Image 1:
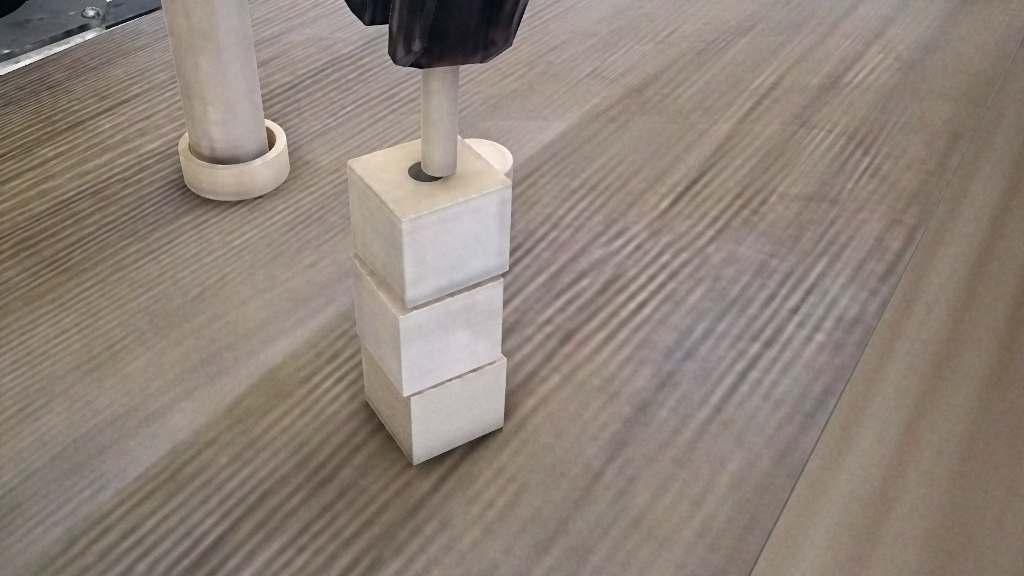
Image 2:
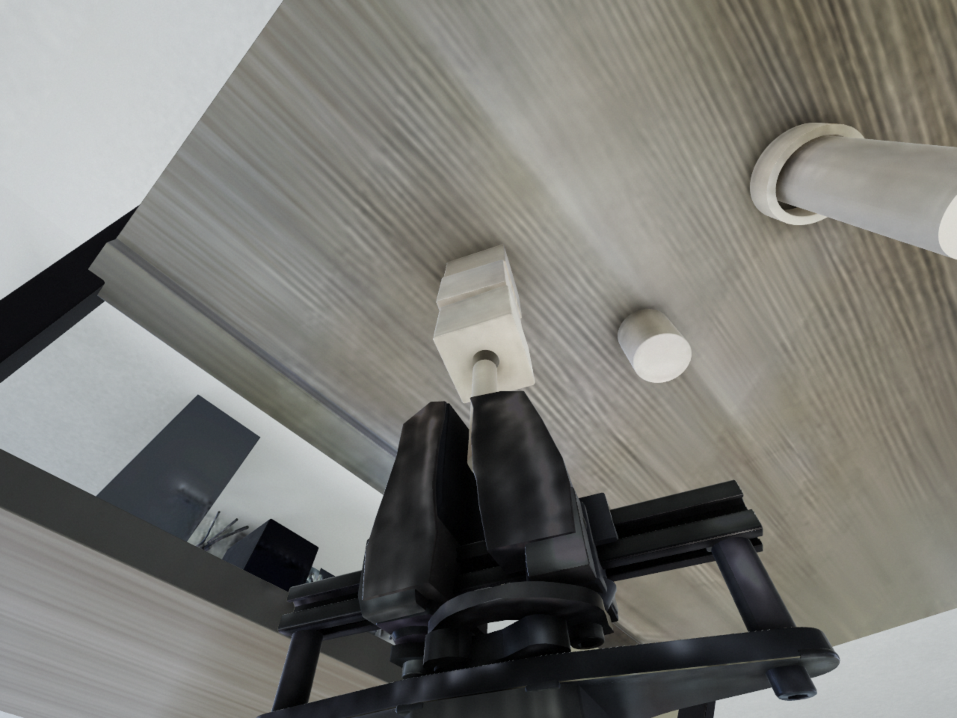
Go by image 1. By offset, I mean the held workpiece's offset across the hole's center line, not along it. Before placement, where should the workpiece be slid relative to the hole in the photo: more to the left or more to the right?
It should be slid more to the left.
